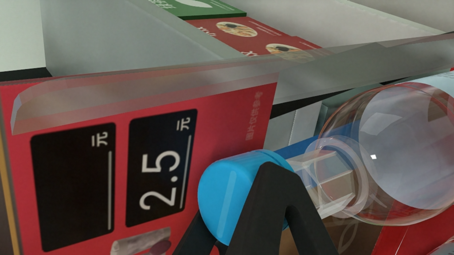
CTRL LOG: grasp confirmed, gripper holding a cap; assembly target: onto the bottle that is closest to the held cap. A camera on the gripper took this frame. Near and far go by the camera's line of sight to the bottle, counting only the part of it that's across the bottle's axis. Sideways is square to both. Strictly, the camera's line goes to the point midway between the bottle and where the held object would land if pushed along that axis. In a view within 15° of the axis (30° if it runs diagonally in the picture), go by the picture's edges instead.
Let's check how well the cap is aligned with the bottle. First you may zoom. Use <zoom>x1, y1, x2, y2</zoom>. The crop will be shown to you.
<zoom>170, 65, 360, 255</zoom>
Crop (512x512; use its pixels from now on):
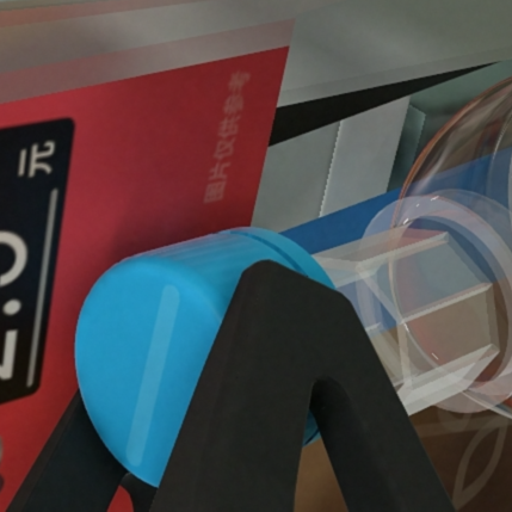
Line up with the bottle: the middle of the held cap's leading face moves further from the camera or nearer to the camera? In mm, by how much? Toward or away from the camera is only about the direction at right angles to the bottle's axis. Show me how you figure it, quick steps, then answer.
Leading end at x=258, y=338, bottle at x=344, y=340
Gap along the axis ≈ 10.6 mm
Pushed straight on, it lands at x=317, y=316
Its miss has a component of 16.2 px further from the camera
Scale that way ≈ 4.77 px/mm
Offset = 16.2 / 4.77 = 3.4 mm
Answer: Nearer, 3.4 mm
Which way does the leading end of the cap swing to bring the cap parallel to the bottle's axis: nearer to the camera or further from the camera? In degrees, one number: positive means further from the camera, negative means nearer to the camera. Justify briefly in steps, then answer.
If it were straight, the cap would be seen about 54° from end-on
It's seen about 41° from end-on
Its back end leans 54 - 41 = 13° nearer to the camera, so its leading end points further from the camera
Answer: -13
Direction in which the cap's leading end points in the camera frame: [0.68, -0.12, 0.72]
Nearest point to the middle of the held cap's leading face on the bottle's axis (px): x=285, y=363
